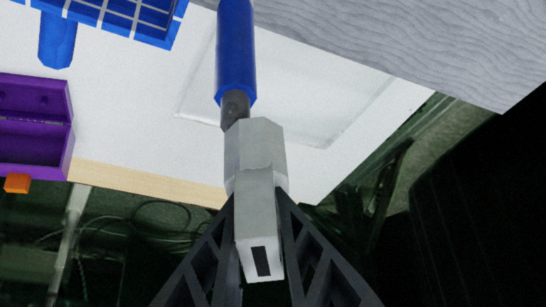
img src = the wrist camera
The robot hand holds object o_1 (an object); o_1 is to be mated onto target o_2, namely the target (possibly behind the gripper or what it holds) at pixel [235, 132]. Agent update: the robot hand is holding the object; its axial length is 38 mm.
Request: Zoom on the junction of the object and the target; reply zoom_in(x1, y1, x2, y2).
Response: zoom_in(170, 90, 310, 230)
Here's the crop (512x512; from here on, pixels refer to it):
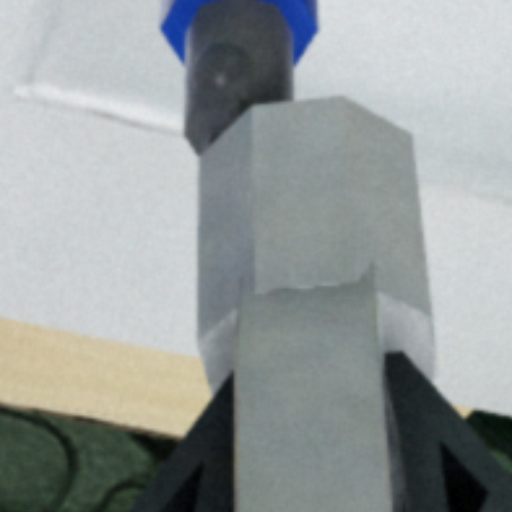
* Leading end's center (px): (310, 173)
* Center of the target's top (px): (239, 154)
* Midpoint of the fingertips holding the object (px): (321, 380)
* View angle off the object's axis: 46.4°
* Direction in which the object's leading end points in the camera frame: [-0.06, -0.75, 0.66]
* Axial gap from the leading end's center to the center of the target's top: 2 mm
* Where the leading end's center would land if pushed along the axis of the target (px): (309, 150)
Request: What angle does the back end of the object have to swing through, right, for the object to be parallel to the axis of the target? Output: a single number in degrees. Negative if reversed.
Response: -0.6
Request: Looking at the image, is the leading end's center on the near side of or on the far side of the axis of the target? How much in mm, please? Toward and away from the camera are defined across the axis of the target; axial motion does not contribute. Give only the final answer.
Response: 0 mm
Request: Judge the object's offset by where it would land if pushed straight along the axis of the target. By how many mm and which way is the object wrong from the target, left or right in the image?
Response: 5 mm right
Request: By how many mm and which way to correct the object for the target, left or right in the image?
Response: 5 mm left
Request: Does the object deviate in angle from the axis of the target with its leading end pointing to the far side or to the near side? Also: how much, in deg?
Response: Far side, 4.6°
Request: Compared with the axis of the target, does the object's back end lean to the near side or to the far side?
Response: Near side
